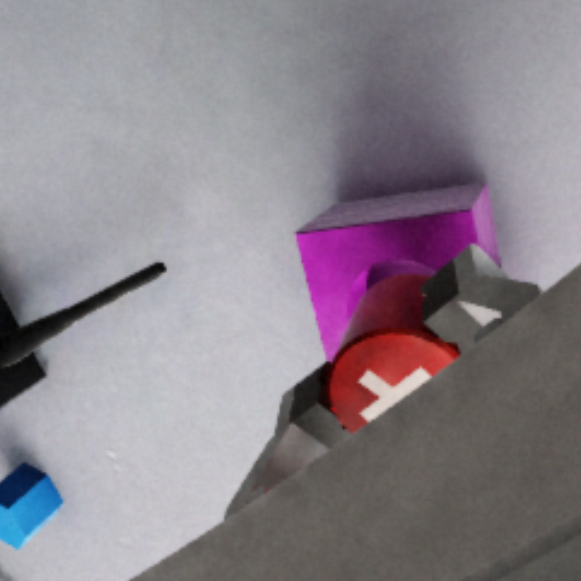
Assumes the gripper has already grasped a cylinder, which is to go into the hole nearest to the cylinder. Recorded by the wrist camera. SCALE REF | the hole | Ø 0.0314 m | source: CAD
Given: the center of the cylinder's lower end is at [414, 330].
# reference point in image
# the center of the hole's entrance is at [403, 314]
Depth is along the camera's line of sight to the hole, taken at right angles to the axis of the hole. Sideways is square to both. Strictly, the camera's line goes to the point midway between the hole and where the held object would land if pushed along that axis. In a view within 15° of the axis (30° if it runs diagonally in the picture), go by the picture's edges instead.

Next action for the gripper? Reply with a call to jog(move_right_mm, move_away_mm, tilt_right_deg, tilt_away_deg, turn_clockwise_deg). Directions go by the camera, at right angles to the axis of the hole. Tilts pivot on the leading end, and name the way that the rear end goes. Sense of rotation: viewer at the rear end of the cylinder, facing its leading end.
jog(-4.4, 4.5, -7, 2, 0)
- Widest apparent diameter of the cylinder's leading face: 125 px
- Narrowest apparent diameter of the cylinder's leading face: 110 px
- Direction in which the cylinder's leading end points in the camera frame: [0.09, -0.26, 0.96]
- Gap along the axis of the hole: 13.1 mm
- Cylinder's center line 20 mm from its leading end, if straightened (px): [394, 367]
